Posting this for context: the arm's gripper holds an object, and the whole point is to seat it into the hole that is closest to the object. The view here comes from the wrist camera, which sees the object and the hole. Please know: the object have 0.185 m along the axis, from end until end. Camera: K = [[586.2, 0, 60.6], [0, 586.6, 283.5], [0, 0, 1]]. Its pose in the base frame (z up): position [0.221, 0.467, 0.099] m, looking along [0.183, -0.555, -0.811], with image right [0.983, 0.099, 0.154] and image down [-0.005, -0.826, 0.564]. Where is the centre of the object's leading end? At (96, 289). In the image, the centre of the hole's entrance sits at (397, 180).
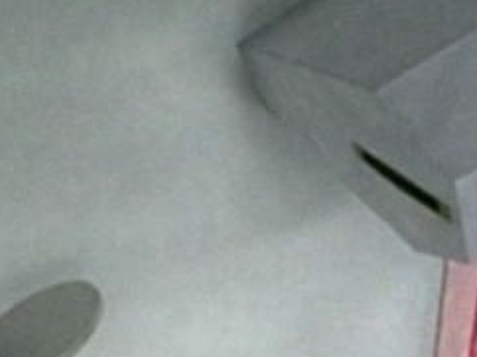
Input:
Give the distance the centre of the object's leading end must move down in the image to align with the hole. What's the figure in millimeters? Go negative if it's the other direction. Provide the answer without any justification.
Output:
6.4
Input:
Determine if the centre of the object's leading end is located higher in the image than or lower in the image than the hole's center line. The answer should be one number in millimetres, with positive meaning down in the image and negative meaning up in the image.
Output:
-6.4
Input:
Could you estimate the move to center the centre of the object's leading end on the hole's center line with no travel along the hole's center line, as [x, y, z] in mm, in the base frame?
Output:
[5.0, -6.6, 0.1]
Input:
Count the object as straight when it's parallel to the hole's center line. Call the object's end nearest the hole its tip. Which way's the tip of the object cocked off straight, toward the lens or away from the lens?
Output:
Away
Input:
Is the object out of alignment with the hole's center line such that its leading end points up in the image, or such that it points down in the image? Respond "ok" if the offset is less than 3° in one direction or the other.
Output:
Up
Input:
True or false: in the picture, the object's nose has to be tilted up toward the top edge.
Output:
False
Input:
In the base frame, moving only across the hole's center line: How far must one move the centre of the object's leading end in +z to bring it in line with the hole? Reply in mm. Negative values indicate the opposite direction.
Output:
0.1
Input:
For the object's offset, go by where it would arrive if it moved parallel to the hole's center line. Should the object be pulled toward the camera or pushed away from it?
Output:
pushed
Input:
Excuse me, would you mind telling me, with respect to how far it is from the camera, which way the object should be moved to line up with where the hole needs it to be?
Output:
Farther from the camera
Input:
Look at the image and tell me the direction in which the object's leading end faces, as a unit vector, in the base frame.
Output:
[0.81, 0.47, -0.35]
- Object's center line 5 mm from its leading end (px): (62, 315)
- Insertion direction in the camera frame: [0.84, -0.51, -0.19]
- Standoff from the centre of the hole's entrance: 35.1 mm
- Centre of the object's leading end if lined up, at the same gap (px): (128, 332)
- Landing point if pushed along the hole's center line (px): (381, 120)
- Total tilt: 22°
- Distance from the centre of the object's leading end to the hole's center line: 8.3 mm
